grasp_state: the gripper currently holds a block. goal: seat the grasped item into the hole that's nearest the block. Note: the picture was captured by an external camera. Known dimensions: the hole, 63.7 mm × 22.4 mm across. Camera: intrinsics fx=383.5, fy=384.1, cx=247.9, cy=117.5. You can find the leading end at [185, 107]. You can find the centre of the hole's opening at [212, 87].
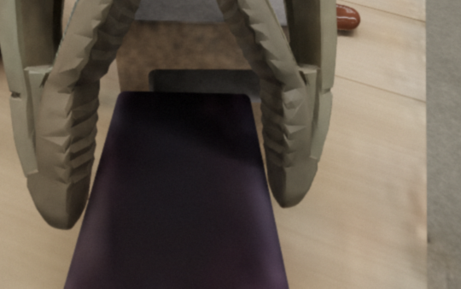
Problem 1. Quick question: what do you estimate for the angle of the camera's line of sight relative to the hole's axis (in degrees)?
39
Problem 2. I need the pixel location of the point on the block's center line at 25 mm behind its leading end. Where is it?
[184, 140]
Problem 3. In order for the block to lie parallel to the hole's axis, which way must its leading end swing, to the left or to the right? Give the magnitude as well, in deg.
3 degrees left
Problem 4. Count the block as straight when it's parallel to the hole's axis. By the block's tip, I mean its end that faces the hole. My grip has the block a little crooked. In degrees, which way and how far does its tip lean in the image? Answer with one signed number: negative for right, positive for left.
-3°
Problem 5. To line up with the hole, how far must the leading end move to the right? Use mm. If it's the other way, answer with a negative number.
14.2
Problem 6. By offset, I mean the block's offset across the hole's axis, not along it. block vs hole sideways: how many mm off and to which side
14.2 mm, left
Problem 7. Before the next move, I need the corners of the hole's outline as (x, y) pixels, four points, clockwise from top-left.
[147, 69], [274, 69], [268, 102], [150, 104]
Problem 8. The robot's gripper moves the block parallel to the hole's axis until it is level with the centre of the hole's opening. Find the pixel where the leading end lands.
[184, 91]
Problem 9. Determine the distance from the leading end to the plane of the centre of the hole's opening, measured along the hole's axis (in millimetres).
12.4
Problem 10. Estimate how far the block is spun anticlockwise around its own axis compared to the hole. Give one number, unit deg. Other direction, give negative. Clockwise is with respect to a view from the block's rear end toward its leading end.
0
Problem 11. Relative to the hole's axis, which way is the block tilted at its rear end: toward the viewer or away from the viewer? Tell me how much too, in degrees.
6 degrees toward
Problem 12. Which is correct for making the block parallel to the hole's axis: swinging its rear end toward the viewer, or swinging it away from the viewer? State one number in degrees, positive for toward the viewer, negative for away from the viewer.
-6
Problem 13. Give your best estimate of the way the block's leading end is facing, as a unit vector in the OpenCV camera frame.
[-0.11, -0.60, 0.79]
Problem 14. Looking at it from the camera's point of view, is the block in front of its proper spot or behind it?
behind
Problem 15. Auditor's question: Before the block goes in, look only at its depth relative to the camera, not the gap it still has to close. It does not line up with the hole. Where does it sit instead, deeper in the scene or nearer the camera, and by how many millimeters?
Deeper in the scene, 1.4 mm
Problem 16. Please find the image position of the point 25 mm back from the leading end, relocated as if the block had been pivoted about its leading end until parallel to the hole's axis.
[187, 144]
